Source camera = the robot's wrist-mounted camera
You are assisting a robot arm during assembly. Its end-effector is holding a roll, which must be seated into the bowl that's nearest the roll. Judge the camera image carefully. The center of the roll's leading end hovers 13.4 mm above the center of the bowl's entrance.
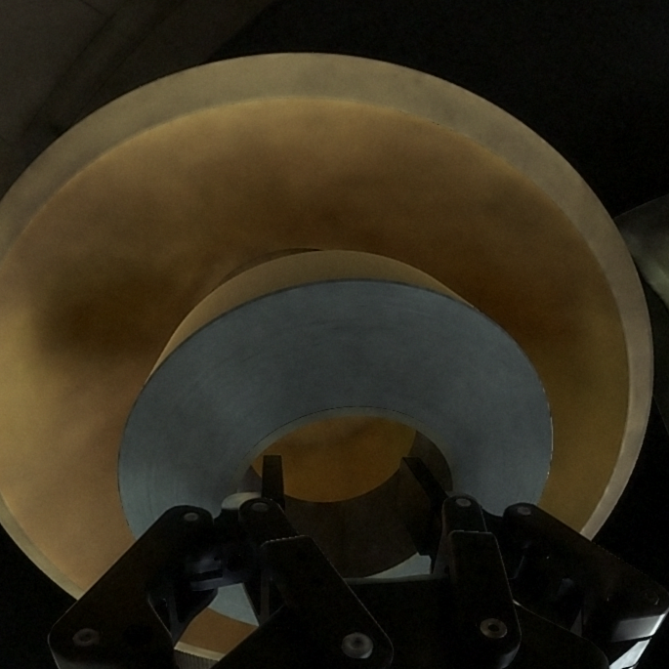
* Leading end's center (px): (331, 435)
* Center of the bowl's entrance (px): (304, 446)
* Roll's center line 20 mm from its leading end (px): (336, 463)
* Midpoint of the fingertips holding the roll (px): (338, 474)
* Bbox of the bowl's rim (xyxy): [53, 152, 563, 605]
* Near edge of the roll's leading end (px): (336, 250)
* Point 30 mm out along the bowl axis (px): (301, 487)
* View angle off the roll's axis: 33.4°
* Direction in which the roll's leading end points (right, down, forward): [-0.03, -0.52, 0.86]
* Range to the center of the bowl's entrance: 21.0 cm
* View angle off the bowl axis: 34.9°
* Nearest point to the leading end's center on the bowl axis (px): (303, 463)
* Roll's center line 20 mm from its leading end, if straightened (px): (331, 463)
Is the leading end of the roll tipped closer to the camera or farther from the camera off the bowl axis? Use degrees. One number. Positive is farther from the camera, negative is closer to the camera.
+0.8
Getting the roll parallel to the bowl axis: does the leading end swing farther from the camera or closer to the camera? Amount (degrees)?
0.8° closer
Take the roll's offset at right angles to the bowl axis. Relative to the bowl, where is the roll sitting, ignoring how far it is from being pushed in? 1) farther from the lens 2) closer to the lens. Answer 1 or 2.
2
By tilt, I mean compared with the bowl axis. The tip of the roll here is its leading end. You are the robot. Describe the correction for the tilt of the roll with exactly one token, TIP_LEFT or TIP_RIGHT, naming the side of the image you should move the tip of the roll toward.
TIP_RIGHT
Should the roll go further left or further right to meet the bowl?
left
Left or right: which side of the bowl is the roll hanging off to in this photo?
right
